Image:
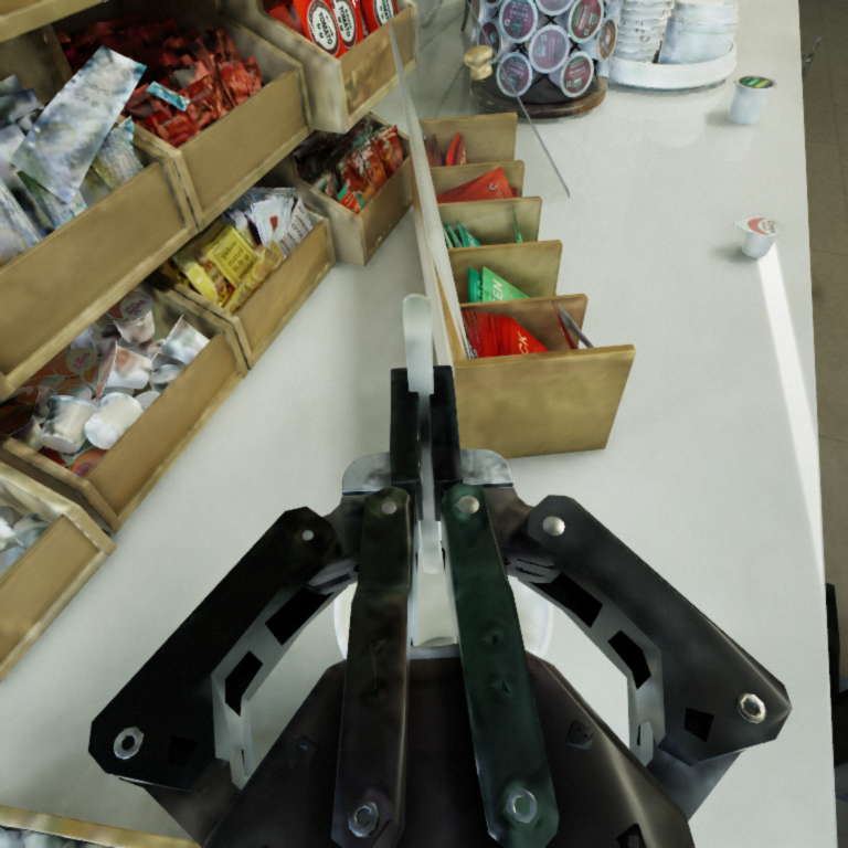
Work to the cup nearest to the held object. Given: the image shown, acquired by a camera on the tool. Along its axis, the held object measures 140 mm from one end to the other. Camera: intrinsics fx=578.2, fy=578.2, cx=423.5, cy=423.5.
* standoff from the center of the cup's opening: 2.7 mm

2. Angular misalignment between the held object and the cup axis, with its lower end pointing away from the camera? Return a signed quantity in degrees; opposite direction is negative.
+1.4

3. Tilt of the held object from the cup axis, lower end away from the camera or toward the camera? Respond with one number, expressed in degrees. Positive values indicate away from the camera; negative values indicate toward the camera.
+1.4
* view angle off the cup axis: 23.8 degrees
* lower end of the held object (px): [431, 572]
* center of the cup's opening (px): [442, 599]
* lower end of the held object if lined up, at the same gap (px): [442, 596]
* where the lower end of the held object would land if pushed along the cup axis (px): [432, 575]
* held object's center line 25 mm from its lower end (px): [430, 543]

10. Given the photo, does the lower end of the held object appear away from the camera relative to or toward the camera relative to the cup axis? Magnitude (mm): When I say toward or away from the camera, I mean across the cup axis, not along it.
10.5 mm away

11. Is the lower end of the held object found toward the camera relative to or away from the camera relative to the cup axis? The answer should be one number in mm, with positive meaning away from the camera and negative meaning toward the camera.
+10.5
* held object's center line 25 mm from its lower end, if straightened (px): [430, 541]
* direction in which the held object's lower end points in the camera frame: [0.04, 0.63, 0.77]
